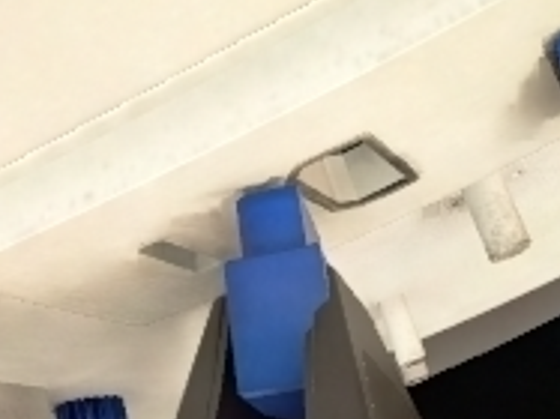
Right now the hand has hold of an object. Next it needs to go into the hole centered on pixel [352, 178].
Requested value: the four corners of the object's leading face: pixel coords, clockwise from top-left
(232, 197), (296, 183), (320, 236), (264, 248)
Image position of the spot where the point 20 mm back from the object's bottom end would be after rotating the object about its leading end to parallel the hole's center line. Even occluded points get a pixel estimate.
(321, 359)
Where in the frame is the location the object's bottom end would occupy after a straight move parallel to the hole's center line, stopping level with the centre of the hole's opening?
(273, 198)
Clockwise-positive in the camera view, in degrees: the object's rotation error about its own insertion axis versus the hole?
16°
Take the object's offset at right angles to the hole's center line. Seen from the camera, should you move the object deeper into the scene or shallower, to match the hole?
Deeper
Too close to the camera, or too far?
Too close.
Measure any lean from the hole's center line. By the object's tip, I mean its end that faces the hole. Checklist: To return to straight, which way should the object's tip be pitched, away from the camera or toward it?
The tip should be pitched 6° toward the camera.
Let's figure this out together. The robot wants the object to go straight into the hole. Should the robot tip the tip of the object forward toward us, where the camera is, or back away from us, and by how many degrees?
Forward toward us, 6 degrees.
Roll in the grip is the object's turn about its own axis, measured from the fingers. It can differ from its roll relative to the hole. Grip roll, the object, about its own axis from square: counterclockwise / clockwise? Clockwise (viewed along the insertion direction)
Clockwise
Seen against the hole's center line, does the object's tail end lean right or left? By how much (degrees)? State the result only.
Left, 7°
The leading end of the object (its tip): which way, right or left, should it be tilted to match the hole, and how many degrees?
Left, 7°
